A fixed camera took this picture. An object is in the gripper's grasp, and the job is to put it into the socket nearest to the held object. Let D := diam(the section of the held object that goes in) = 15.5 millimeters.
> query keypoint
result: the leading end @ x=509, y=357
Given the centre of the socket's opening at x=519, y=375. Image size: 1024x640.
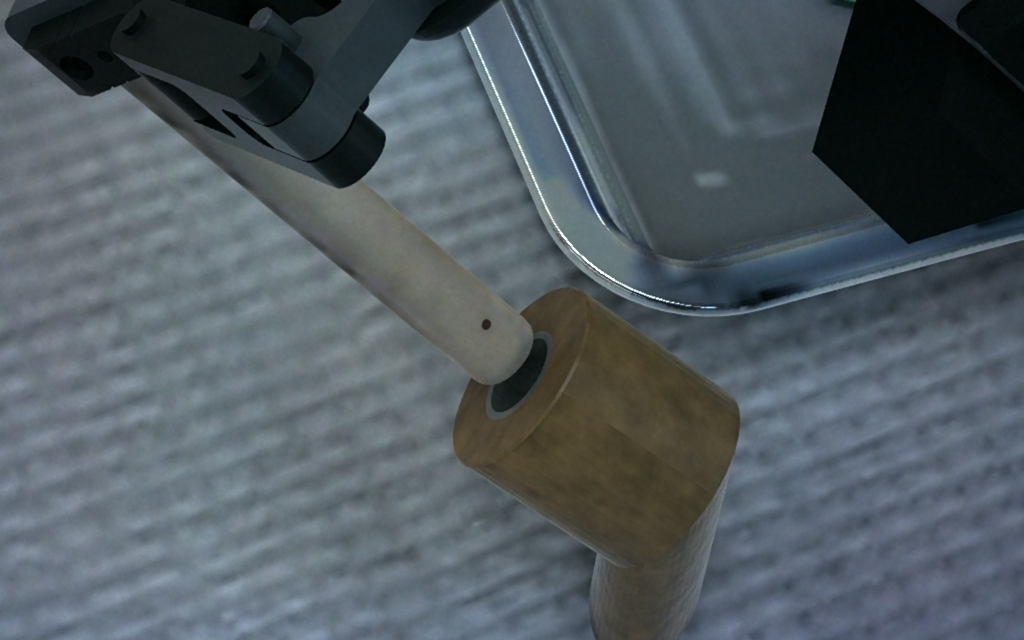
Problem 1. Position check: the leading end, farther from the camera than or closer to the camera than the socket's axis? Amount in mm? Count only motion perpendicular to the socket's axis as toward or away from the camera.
1.7 mm farther

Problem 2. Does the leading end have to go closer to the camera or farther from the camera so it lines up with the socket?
Closer

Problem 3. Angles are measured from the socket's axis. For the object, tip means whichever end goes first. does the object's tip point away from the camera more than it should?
yes

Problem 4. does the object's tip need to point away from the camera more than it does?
no

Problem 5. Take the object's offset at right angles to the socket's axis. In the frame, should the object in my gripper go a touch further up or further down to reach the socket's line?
down

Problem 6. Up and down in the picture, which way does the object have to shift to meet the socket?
Down

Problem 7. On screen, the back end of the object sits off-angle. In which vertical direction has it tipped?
Up

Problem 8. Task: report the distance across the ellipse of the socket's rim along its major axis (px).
87

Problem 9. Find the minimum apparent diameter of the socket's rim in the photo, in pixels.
34

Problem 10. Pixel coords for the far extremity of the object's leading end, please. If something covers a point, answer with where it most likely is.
x=493, y=346

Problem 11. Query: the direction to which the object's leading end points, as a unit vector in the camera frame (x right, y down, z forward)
[0.66, 0.56, 0.49]

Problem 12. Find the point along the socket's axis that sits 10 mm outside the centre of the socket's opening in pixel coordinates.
x=480, y=349

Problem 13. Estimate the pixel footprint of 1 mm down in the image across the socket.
5.1

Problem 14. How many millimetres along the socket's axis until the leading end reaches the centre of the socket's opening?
3.2 mm

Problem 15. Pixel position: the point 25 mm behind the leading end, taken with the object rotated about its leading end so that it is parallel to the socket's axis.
x=411, y=290

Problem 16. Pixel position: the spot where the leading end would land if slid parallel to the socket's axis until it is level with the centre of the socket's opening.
x=521, y=365

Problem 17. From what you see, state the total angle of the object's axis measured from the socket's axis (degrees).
9
